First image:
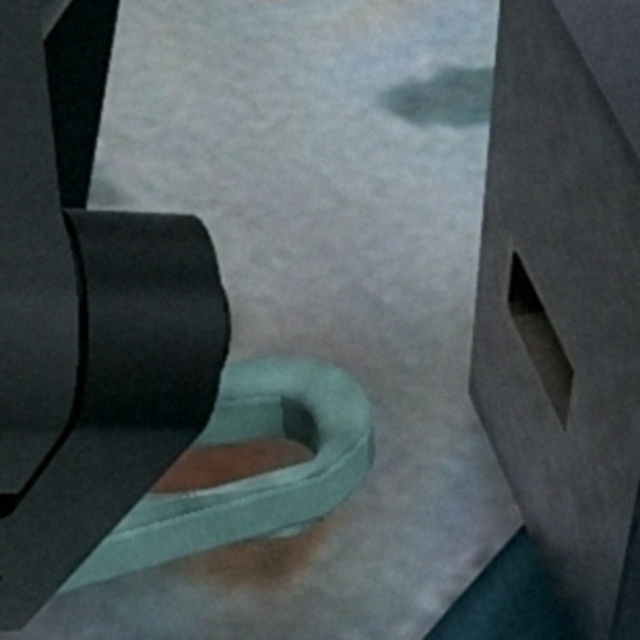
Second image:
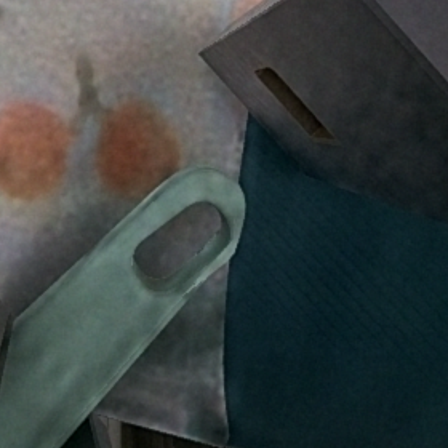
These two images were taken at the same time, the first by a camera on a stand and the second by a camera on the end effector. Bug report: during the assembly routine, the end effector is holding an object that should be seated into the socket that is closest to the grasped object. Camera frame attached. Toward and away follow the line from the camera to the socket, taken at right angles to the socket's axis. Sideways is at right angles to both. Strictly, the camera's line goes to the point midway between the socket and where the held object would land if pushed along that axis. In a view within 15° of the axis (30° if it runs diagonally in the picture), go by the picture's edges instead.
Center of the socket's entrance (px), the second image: [291, 103]
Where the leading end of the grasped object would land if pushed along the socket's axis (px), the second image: [294, 115]
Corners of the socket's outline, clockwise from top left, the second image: [252, 71], [271, 66], [336, 139], [310, 136]
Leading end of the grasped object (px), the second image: [231, 178]
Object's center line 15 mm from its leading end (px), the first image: [232, 450]

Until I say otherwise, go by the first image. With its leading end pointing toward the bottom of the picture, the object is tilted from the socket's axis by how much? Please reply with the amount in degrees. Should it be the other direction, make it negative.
-1
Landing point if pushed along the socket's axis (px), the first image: [546, 382]
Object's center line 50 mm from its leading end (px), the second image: [48, 363]

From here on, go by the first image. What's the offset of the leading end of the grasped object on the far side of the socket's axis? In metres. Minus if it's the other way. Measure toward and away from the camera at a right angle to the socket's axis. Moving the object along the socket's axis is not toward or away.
0.000
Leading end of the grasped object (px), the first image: [371, 418]
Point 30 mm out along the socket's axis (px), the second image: [189, 205]
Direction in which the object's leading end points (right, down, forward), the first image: [0.94, -0.24, 0.26]
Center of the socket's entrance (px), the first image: [539, 337]
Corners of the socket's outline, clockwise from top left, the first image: [513, 242], [574, 370], [565, 433], [506, 306]
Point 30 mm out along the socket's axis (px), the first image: [267, 390]
